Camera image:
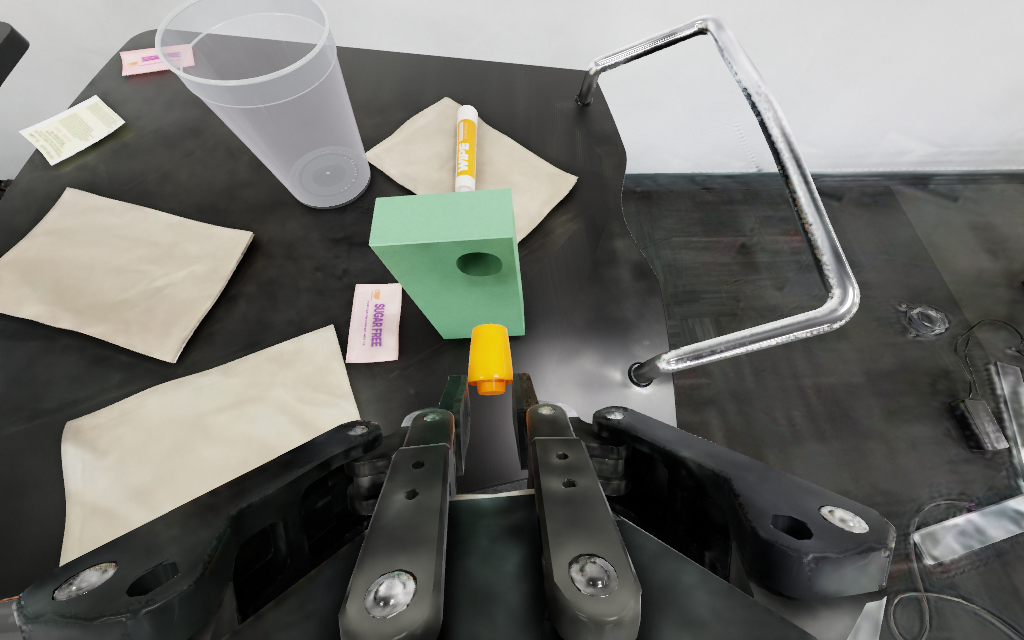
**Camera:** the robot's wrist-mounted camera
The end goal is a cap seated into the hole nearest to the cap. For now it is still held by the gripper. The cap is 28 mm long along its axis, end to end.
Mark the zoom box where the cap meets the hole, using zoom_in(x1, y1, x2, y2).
zoom_in(390, 250, 620, 480)
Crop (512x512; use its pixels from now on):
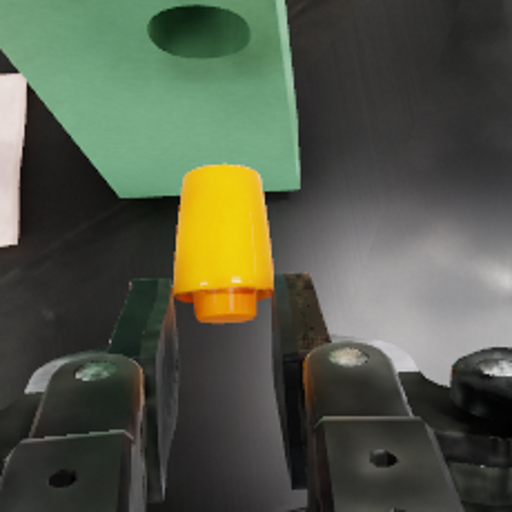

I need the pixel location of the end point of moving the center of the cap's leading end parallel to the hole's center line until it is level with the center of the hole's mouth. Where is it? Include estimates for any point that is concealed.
(222, 43)

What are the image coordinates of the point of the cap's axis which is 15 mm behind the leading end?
(223, 252)

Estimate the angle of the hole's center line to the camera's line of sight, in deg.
59°

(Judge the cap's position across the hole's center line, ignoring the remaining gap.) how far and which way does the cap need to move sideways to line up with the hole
5 mm left

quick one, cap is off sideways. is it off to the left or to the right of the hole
to the right

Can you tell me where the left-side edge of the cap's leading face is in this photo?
(182, 177)

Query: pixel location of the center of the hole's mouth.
(199, 33)

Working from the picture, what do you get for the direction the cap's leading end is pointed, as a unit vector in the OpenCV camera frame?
[-0.04, -0.93, 0.36]

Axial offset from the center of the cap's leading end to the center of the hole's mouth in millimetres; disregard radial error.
30 mm

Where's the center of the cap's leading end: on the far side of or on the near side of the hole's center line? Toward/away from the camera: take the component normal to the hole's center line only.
far side

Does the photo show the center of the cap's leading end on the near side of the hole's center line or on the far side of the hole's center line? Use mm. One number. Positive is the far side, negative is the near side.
4

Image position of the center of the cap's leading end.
(221, 176)
